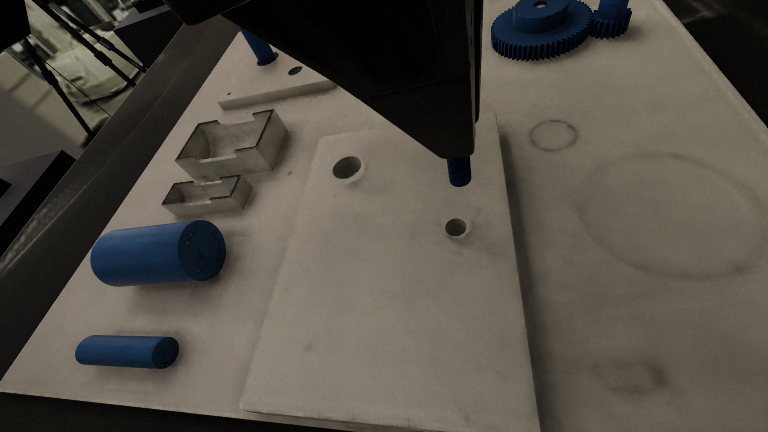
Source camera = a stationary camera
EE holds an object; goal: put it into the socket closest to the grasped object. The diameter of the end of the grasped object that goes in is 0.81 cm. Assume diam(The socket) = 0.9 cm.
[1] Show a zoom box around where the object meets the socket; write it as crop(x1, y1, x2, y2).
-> crop(400, 150, 520, 270)
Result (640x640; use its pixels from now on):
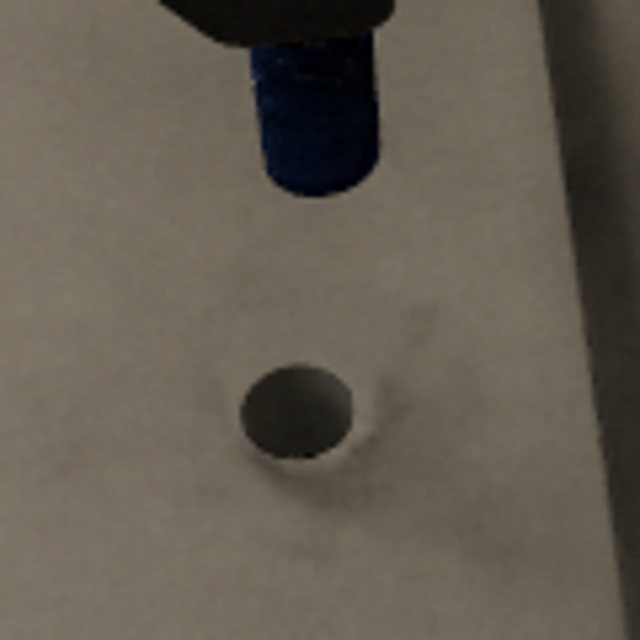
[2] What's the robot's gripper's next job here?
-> Swing the object's top 3.1 degrees towards the camera, pivoting on its leading end. Shift the object 4.8 mm left and 4.2 mm towards the camera. Then guide it straight in.
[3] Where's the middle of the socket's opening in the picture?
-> (297, 410)
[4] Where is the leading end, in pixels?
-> (322, 157)
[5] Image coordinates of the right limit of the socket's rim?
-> (353, 402)
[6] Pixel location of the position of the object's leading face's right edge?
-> (381, 148)
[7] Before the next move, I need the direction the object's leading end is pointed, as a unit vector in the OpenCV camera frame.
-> [0.25, 0.62, 0.75]
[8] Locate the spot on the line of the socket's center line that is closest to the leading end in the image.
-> (261, 213)
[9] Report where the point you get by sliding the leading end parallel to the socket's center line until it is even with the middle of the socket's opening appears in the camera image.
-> (350, 360)
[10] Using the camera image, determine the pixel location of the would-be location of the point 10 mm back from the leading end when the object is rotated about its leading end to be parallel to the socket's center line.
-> (308, 59)
